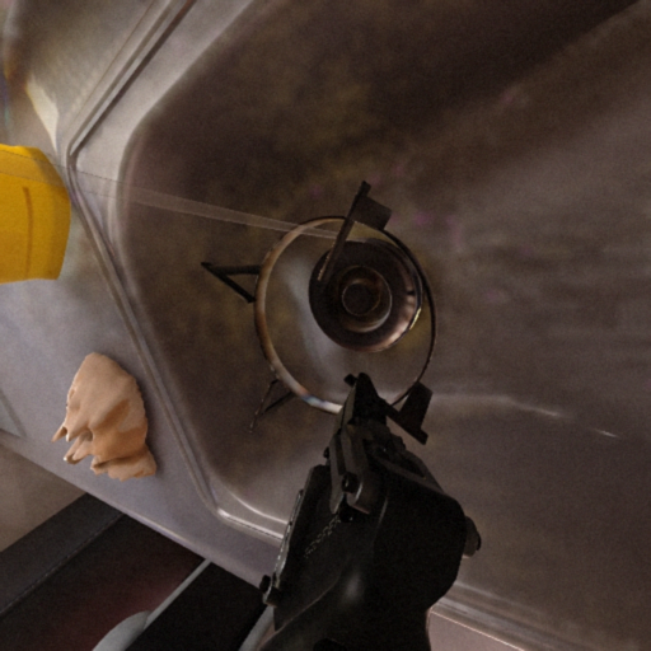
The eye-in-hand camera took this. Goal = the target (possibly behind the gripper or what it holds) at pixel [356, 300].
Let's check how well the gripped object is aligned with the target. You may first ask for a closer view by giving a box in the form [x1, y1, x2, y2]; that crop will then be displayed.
[200, 160, 490, 450]
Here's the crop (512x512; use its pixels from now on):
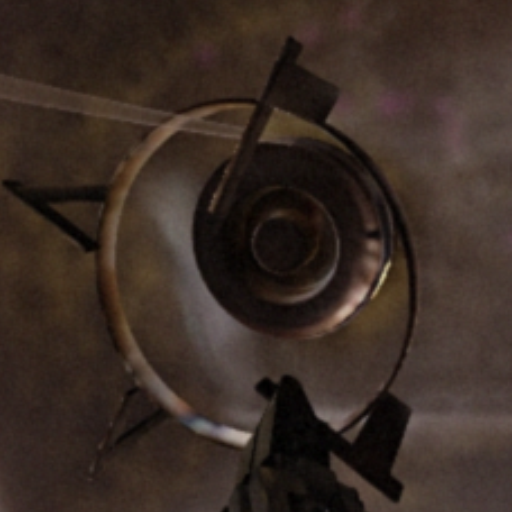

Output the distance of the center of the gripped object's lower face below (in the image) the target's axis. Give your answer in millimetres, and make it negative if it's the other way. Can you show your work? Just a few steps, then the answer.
Leading end at (238, 283), target at (276, 247)
Gap along the axis ≈ 79.2 mm
Pushed straight on, it lands at (288, 250)
Its miss has a component of 1.6 px down in the image
Scale that way ≈ 1.4 px/mm
Offset = 1.6 / 1.4 = 1.1 mm
So: 1.1

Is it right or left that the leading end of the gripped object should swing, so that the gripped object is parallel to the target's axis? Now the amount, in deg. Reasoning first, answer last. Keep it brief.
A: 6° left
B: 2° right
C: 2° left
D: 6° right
Leading end at (238, 283)
50 mm back along its center line: (187, 304)
If it were straight, that would be at (191, 314)
The difference has a component of 4.1 px left
At about 1.91 px/mm, that's 4.1 / 1.91 = 2.1 mm
Its rear end leans asin(2.1 / 50) = 2° that way, so its leading end points right
So: C

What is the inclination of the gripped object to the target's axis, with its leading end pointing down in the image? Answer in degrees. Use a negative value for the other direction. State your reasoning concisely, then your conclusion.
Leading end at (238, 283)
50 mm back along its center line: (187, 304)
If it were straight, that would be at (191, 314)
The difference has a component of 9.4 px up in the image
At about 2.03 px/mm, that's 9.4 / 2.03 = 4.6 mm
Its rear end leans asin(4.6 / 50) = 5° that way, so its leading end points down in the image
So: 5
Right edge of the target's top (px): (357, 257)
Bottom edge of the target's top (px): (273, 320)
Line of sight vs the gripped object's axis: 31°
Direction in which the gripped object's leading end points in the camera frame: [0.50, -0.21, 0.84]
